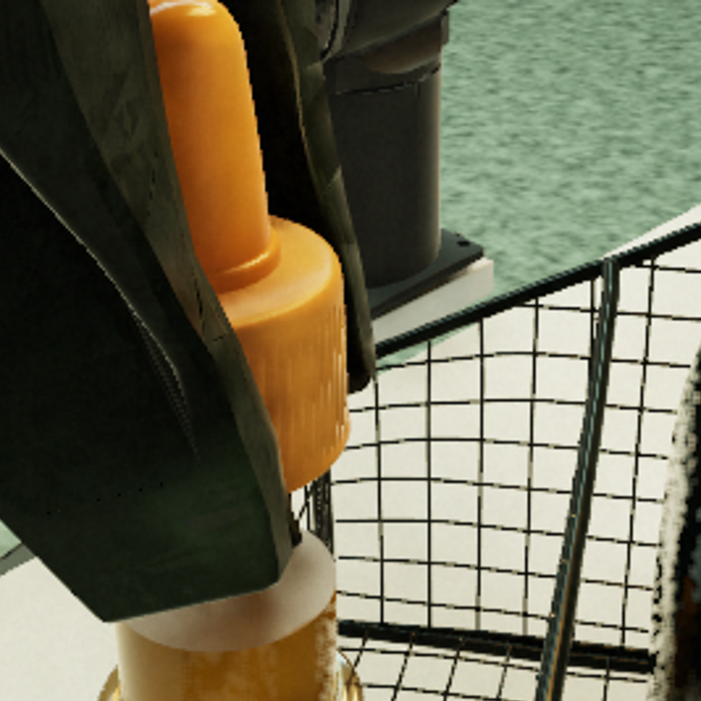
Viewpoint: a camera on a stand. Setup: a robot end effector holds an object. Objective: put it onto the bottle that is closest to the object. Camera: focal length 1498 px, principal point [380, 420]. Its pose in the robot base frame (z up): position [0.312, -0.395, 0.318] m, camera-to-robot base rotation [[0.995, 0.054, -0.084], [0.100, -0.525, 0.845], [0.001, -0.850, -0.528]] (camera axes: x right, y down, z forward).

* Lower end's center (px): [201, 432]
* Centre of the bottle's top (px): [223, 577]
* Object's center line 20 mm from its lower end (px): [189, 261]
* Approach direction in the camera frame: [0.00, 0.85, 0.53]
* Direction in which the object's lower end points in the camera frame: [0.00, 0.85, 0.52]
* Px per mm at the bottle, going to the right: 9.0
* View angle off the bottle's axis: 52.4°
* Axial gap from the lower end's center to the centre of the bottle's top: 19 mm
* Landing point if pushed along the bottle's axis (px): [211, 572]

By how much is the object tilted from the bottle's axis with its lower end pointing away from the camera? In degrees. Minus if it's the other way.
-0.6

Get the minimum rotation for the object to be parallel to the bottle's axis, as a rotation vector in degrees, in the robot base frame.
[1, 0, 0]

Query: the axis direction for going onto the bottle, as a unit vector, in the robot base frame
[0.00, 0.00, -1.00]

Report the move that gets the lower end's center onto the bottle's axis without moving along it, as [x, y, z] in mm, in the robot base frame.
[1.5, -0.9, 0.0]
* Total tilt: 0.6°
